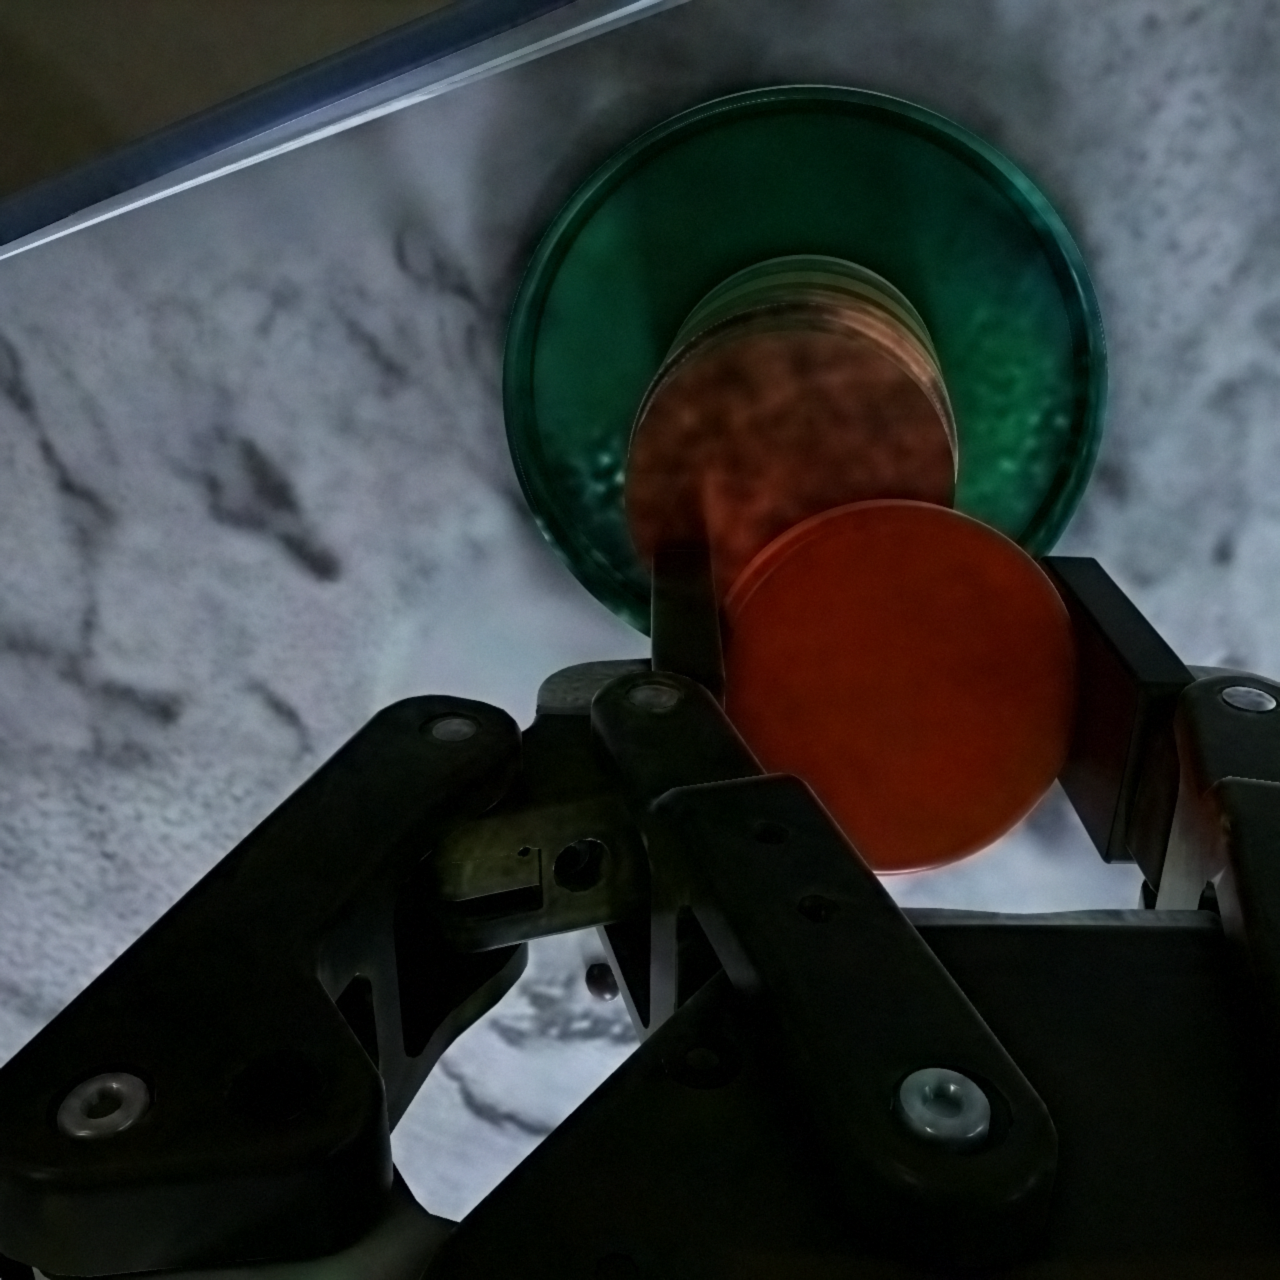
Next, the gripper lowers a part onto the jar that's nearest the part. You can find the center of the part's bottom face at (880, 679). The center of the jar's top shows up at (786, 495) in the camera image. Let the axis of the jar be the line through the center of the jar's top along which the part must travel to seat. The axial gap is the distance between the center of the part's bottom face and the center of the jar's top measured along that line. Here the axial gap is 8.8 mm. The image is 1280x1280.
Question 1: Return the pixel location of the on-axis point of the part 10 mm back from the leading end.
(896, 699)

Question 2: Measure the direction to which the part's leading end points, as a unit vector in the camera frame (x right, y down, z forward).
[0.01, -0.19, 0.98]

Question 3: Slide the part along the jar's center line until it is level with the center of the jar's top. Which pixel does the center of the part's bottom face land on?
(876, 647)

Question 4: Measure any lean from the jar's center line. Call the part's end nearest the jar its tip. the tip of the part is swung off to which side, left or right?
left

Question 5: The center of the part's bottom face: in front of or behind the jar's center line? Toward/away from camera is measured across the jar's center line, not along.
Behind

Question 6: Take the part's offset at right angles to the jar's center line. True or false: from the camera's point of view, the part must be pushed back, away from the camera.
False

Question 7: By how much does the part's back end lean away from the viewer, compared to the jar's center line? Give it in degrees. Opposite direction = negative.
-14
